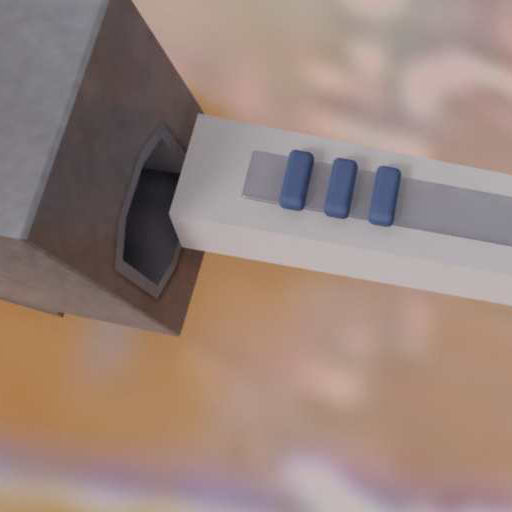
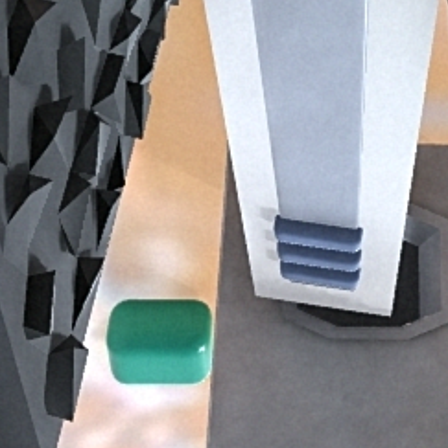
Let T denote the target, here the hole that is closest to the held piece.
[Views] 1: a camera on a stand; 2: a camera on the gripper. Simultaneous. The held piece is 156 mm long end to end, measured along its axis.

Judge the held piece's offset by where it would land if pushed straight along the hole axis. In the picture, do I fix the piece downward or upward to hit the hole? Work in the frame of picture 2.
Fix it upward in the picture.
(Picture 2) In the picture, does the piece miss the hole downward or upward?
It misses downward in the picture.
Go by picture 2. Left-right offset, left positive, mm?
6.2 mm
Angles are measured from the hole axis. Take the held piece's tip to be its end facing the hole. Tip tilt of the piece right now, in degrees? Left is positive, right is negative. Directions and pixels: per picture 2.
-3.9°
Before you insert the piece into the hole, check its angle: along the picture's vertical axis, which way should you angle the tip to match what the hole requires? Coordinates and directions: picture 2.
Up
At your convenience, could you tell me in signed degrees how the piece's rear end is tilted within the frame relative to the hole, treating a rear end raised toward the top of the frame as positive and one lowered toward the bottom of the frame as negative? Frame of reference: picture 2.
+11.9°
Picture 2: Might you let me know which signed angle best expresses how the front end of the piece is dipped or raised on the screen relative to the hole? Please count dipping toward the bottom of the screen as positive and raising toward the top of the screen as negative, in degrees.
+11.9°
